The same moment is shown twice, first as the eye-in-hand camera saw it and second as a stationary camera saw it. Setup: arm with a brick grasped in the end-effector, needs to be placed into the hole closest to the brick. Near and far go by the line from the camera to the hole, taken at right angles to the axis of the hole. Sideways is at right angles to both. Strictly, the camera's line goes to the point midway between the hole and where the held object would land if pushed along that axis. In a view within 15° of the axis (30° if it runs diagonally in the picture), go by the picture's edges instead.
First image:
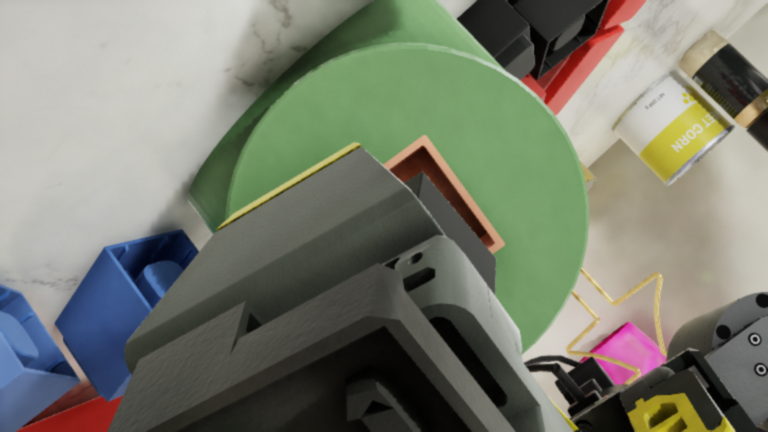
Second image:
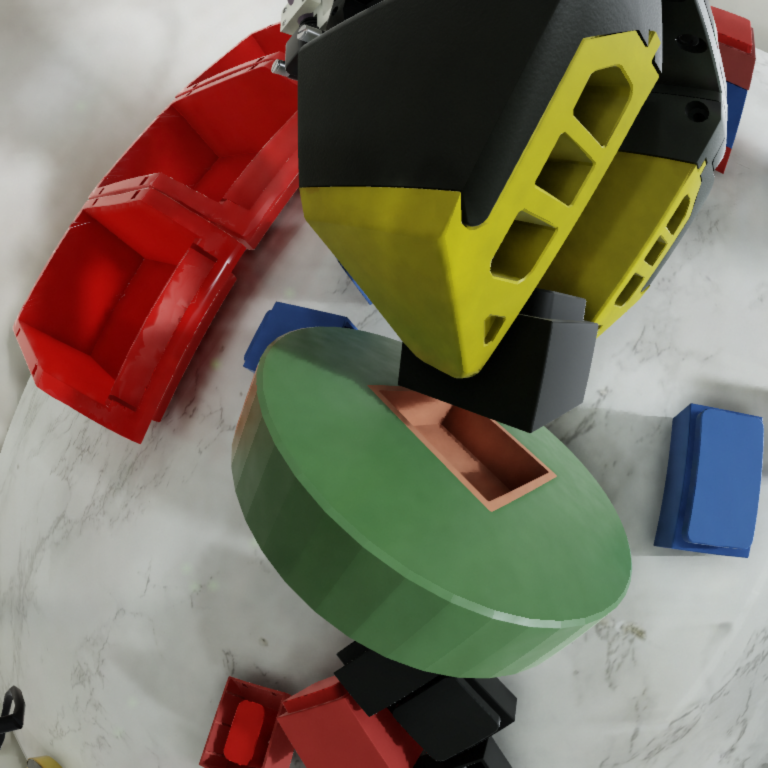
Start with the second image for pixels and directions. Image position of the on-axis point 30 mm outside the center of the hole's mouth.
(543, 323)
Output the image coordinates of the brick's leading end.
(496, 394)
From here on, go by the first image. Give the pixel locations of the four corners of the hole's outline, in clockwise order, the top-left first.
(320, 219), (423, 144), (495, 243), (395, 313)
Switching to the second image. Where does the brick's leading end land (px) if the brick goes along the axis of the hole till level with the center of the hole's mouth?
(470, 433)
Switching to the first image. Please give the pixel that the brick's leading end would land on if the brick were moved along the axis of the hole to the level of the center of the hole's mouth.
(407, 232)
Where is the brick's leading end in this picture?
(410, 244)
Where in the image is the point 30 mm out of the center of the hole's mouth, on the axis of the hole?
(418, 266)
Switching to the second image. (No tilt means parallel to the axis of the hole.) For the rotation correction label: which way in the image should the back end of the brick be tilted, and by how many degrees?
Right, 22°
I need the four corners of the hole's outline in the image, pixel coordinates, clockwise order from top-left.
(378, 390), (460, 393), (549, 472), (488, 501)
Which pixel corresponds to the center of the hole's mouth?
(471, 435)
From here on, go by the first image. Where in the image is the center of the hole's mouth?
(409, 231)
